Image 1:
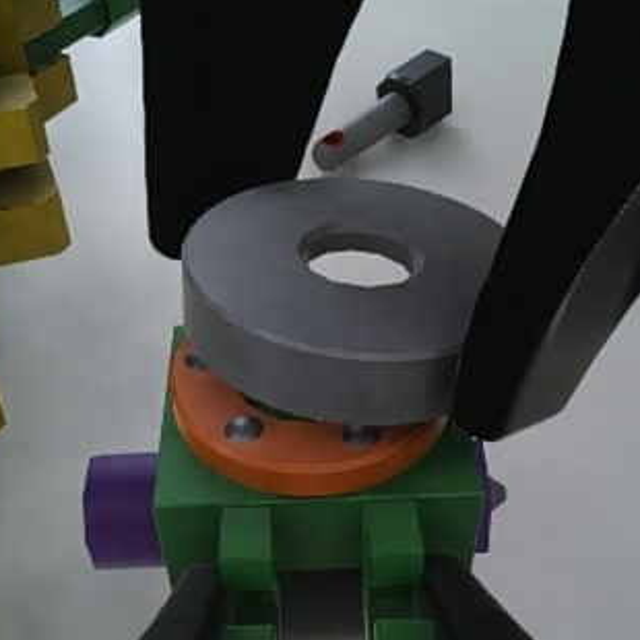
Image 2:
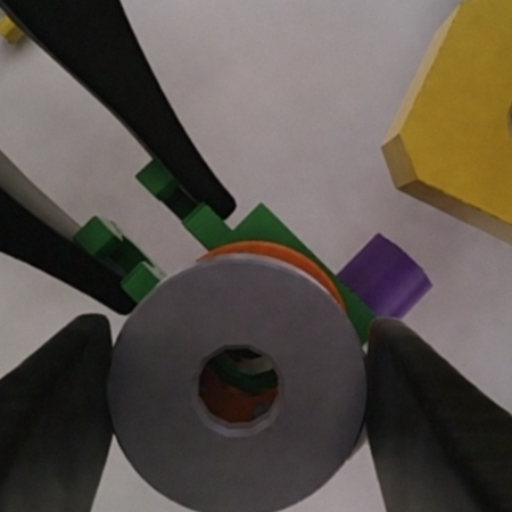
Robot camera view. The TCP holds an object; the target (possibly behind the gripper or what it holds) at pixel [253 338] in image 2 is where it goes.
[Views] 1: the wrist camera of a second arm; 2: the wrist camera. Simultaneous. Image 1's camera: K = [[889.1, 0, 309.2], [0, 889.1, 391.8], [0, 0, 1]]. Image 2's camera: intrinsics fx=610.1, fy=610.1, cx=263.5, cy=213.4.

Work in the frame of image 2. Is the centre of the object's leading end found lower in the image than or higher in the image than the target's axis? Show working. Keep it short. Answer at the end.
Leading end at [239, 372], target at [253, 338]
Gap along the axis ≈ 5.0 mm
Pushed straight on, it lands at [239, 368]
Its miss has a component of 30.6 px toward the bottom of the picture
Scale that way ≈ 5.0 px/mm
Offset = 30.6 / 5.0 = 6.1 mm
Answer: lower

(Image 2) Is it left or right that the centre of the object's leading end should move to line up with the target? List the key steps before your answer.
Leading end at [239, 372], target at [253, 338]
Gap along the axis ≈ 5.0 mm
Pushed straight on, it lands at [239, 368]
Its miss has a component of 14.1 px left
Scale that way ≈ 4.92 px/mm
Offset = 14.1 / 4.92 = 2.9 mm
Answer: right

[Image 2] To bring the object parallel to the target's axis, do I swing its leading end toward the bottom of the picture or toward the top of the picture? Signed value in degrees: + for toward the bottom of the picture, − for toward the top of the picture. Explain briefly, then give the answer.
Leading end at [239, 372]
10 mm back along its center line: [238, 390]
If it were straight, that would be at [238, 382]
The difference has a component of 7.9 px toward the bottom of the picture
At about 5.73 px/mm, that's 7.9 / 5.73 = 1.4 mm
Its tail end leans asin(1.4 / 10) = 8° that way, so its leading end points toward the top of the picture
Answer: 8
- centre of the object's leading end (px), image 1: [353, 318]
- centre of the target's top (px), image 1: [309, 358]
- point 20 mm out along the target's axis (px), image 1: [304, 239]
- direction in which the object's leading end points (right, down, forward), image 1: [-0.06, 0.79, 0.61]
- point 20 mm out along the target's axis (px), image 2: [254, 350]
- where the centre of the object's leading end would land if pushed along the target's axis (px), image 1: [353, 346]
